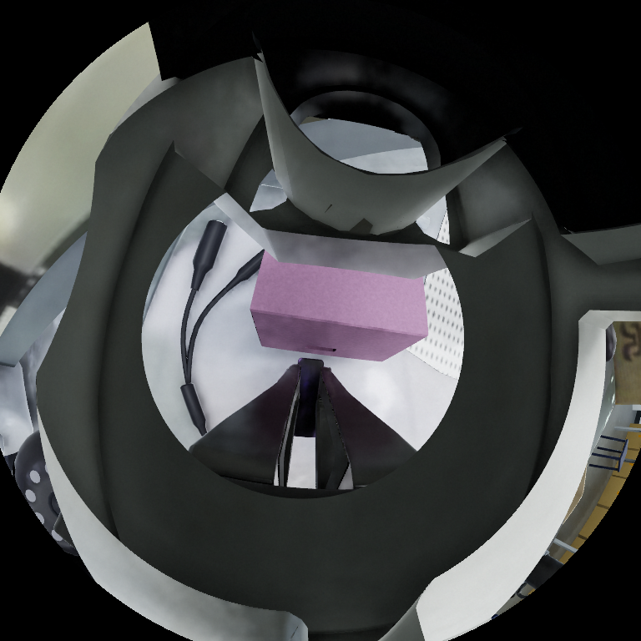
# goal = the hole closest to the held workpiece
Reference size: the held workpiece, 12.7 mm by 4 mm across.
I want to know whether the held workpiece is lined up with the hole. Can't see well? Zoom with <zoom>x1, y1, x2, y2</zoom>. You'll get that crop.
<zoom>240, 310, 370, 440</zoom>
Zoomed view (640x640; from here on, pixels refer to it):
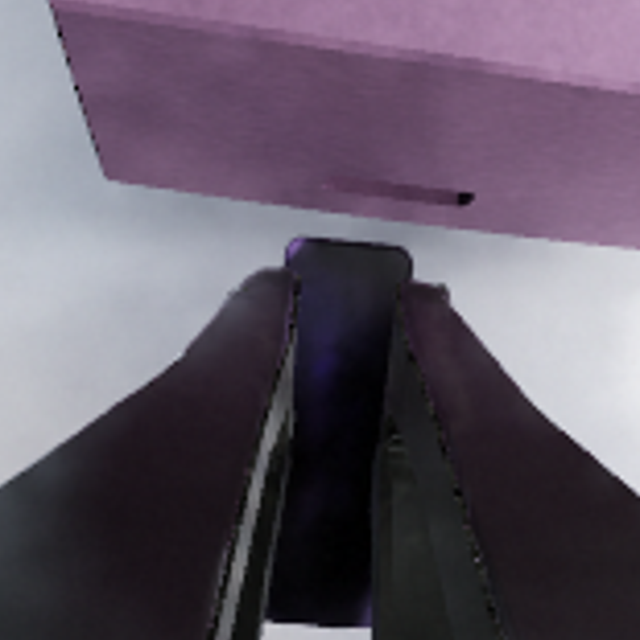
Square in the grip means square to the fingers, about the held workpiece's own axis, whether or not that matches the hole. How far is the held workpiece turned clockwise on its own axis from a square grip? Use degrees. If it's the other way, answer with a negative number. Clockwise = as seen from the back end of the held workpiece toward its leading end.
1
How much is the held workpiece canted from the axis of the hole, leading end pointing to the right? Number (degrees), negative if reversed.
-1
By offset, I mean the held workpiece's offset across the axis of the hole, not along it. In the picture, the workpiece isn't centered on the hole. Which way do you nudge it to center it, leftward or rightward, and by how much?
Rightward, 4.2 mm
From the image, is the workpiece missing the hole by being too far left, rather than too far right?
Yes
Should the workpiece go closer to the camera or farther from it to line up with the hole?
Closer
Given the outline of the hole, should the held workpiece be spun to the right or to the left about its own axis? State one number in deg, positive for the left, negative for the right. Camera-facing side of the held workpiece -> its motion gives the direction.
-3
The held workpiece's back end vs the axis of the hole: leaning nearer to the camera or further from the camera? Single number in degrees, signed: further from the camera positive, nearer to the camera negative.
9
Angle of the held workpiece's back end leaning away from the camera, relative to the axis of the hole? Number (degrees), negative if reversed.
9
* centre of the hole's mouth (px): [399, 191]
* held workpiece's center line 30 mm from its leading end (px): [322, 539]
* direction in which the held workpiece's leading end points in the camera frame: [0.09, -0.97, 0.22]
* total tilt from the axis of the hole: 9°
